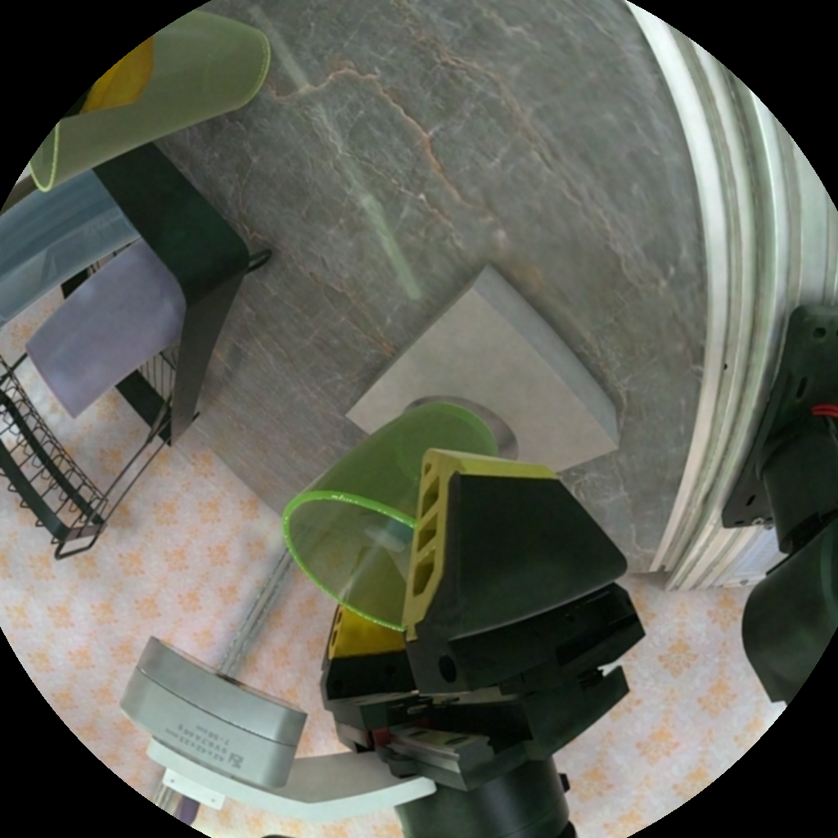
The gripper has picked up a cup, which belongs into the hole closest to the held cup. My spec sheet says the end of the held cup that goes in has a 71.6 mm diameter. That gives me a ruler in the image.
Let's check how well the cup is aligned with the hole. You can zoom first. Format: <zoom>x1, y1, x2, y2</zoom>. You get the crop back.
<zoom>240, 290, 610, 660</zoom>
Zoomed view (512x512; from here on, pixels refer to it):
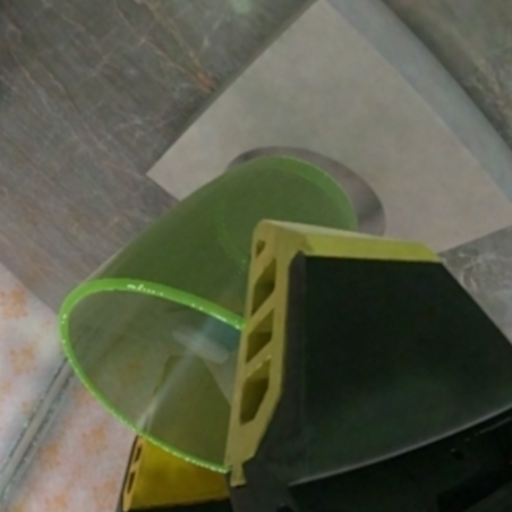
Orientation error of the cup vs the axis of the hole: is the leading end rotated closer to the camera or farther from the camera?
farther
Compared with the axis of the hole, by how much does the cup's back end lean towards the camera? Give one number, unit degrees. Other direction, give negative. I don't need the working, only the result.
17
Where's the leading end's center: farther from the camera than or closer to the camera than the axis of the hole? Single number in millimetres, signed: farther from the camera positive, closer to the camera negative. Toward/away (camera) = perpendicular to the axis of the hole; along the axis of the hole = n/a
-1.5
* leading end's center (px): (284, 222)
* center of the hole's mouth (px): (300, 212)
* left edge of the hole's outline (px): (220, 180)
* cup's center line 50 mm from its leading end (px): (240, 303)
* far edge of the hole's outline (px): (282, 254)
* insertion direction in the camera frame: [0.36, -0.69, 0.63]
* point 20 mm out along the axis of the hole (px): (285, 249)
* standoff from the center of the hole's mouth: 9.1 mm
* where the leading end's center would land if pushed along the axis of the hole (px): (291, 206)
